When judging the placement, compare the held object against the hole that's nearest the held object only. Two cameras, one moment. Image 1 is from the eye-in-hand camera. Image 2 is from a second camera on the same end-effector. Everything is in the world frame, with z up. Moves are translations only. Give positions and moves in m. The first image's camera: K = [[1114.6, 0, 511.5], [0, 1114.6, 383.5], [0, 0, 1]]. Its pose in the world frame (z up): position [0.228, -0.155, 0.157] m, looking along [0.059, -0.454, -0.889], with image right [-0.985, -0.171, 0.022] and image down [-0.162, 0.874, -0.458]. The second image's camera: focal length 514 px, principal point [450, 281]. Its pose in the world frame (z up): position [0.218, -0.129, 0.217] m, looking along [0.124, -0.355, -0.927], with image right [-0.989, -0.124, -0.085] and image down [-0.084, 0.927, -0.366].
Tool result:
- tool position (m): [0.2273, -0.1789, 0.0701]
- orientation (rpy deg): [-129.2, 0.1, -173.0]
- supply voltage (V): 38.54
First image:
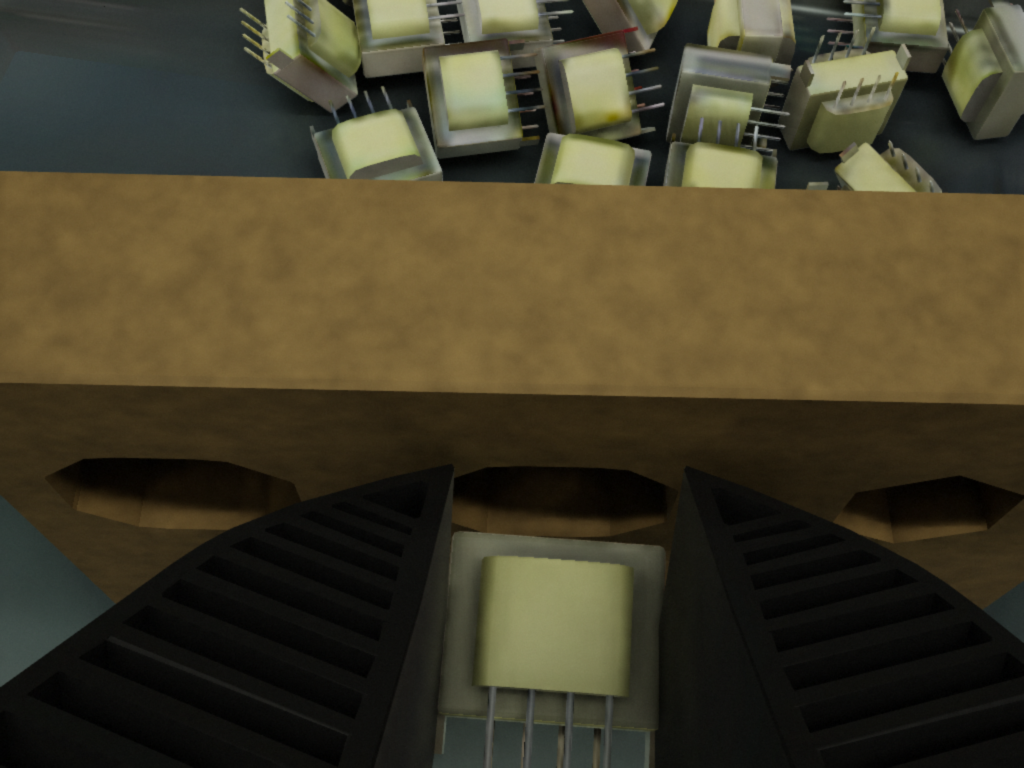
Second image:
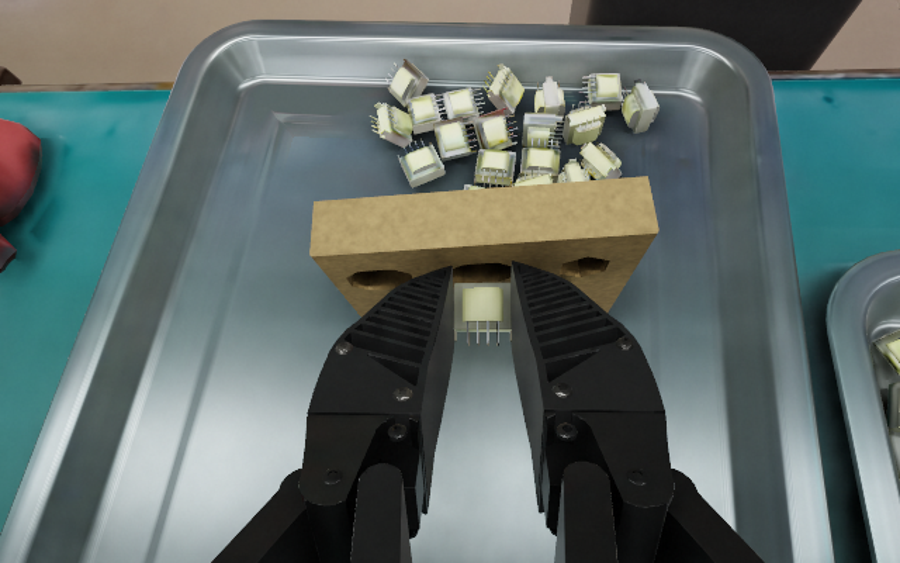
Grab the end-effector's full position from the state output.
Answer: [0.2273, -0.1789, 0.0701]
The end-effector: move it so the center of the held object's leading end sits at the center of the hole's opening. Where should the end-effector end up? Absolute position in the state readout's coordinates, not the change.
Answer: [0.2282, -0.1823, 0.0703]
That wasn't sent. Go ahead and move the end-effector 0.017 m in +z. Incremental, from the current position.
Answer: [0.0000, 0.0000, 0.0170]
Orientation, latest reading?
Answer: [-129.2, 0.1, -173.0]
